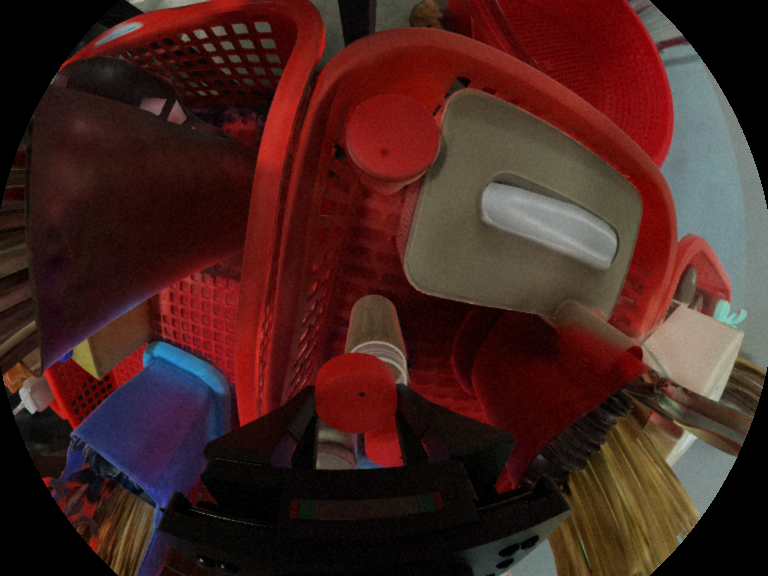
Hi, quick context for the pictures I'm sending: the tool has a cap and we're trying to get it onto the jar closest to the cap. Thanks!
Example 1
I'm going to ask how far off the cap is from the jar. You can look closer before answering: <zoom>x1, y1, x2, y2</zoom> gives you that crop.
<zoom>260, 280, 440, 460</zoom>
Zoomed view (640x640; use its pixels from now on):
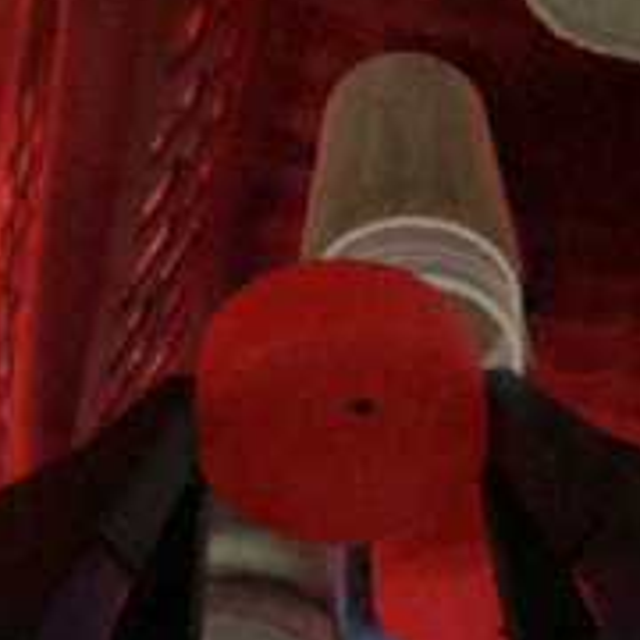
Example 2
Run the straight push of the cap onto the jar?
Not yet. Swing the cap's rear end 4° to the left, pivoting on its leading end. Move the cap 11.3 mm to the right. Then guide it straight on.
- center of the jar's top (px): [413, 369]
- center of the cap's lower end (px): [339, 376]
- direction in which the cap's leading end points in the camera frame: [-0.12, -0.29, 0.95]
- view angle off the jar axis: 38°
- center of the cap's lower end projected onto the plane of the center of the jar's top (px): [340, 361]
